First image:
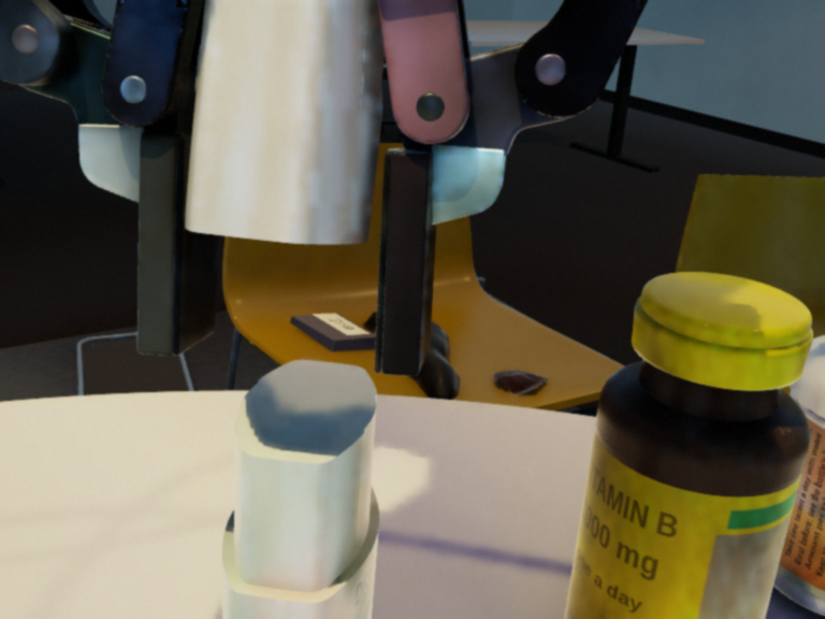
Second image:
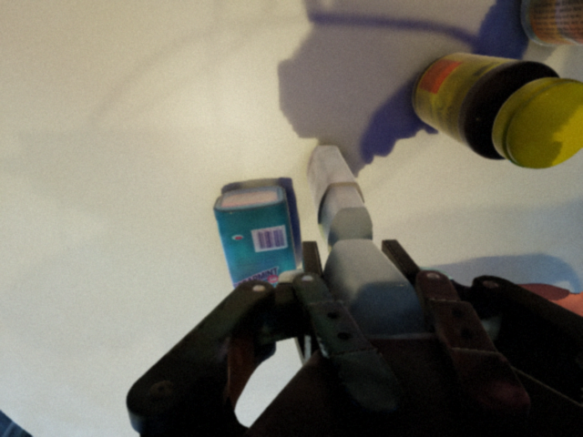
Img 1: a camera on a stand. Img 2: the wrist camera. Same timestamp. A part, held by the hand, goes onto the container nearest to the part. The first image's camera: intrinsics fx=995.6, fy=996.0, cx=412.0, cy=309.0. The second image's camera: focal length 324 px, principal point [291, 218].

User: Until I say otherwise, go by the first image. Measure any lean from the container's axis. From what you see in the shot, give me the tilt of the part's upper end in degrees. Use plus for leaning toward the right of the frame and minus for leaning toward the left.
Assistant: 4°

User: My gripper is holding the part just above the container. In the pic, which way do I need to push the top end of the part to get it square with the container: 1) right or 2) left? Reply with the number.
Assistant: 2

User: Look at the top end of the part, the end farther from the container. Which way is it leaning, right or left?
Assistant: Right

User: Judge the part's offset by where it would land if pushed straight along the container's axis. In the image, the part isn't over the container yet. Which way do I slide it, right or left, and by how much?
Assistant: Right, 6.1 mm

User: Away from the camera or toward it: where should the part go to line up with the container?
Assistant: Away from it

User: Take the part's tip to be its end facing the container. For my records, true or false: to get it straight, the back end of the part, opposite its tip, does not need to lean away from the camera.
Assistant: True

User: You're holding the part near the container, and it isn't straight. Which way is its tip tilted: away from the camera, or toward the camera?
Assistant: toward
